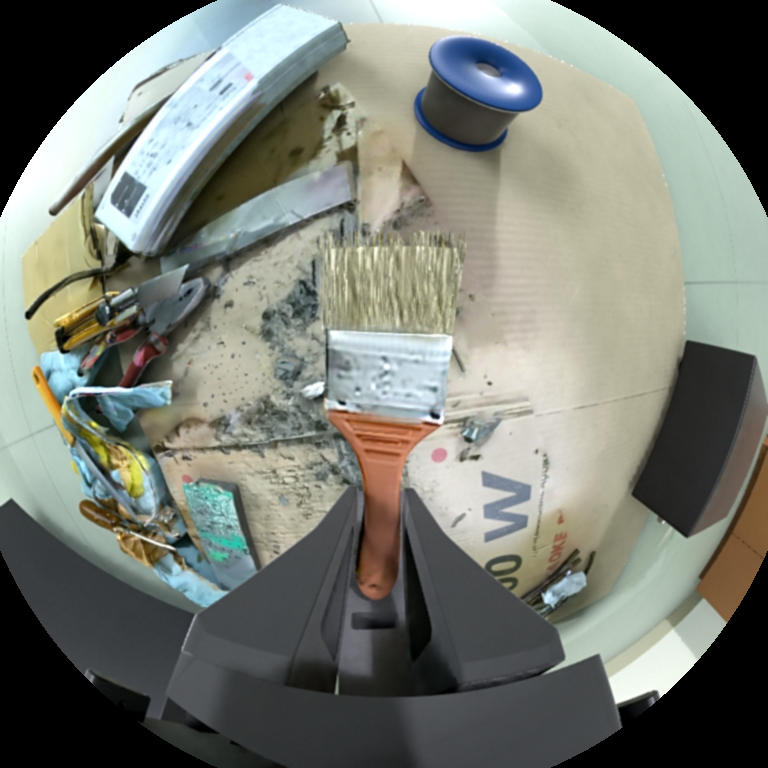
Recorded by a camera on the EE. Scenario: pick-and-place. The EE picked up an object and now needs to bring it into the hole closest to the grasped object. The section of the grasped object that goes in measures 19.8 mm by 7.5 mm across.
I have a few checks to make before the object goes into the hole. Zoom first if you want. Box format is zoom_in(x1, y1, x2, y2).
zoom_in(280, 470, 500, 690)
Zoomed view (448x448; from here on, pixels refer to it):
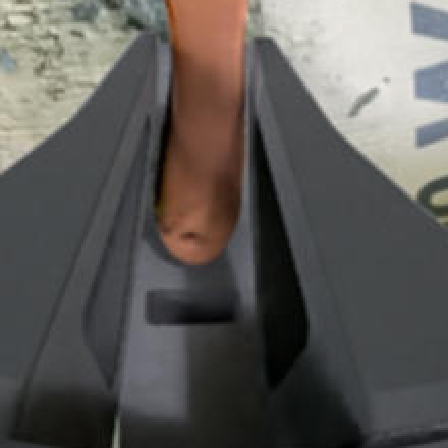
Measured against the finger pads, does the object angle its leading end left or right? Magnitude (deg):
0 deg
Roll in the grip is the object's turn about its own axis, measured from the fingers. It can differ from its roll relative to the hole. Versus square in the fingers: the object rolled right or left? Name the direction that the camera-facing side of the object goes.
left
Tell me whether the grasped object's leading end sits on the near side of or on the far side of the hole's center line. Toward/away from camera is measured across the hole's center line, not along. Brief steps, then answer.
Leading end at (194, 255), hole at (193, 306)
Gap along the axis ≈ 5.6 mm
Pushed straight in, it lands at (194, 266)
Its miss has a component of 39.9 px to the far side
Scale that way ≈ 3.2 px/mm
Offset = 39.9 / 3.2 = 12.5 mm
Answer: far side
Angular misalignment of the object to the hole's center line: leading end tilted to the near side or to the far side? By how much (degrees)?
near side, 1 deg
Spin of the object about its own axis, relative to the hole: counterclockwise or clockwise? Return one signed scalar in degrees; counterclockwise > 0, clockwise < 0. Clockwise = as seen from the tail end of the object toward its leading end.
-11
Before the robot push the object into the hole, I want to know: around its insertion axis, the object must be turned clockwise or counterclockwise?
Counterclockwise
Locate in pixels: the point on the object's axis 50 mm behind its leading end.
(200, 114)
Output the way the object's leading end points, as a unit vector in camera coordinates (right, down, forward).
[-0.04, 0.97, 0.24]
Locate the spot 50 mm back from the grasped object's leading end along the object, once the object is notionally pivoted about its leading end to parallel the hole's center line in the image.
(200, 115)
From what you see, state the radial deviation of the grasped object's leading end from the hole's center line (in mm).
12.5 mm
